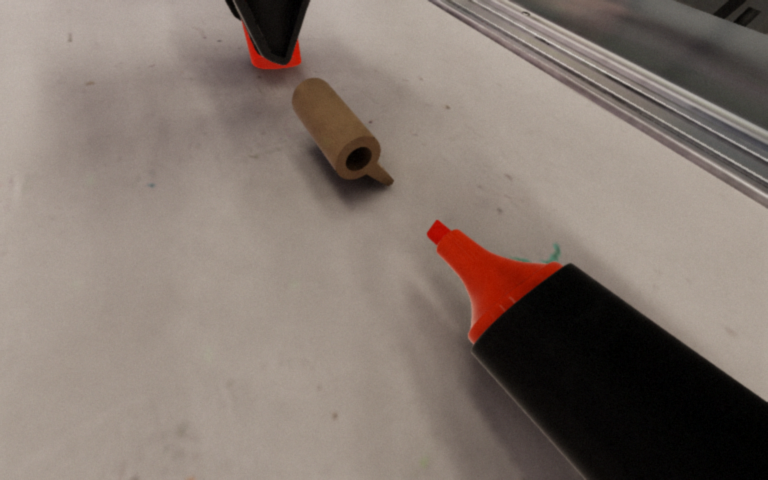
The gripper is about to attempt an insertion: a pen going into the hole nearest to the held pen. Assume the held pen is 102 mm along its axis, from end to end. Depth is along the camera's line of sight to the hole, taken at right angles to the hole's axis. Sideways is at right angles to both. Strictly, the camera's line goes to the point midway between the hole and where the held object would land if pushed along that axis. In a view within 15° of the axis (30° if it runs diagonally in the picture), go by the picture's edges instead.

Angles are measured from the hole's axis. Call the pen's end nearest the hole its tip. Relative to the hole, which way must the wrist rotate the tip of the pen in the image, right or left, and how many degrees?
Right, 8 degrees

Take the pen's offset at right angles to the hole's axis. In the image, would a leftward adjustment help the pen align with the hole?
Yes

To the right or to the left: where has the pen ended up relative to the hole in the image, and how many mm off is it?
To the right, 4.0 mm

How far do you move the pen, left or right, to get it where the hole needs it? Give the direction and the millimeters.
4.0 mm left

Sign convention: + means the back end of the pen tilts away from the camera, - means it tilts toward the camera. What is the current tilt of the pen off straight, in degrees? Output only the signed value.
-11

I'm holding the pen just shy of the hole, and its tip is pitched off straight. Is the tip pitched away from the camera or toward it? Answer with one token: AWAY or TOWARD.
AWAY

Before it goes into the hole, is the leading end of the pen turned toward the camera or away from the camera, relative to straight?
away
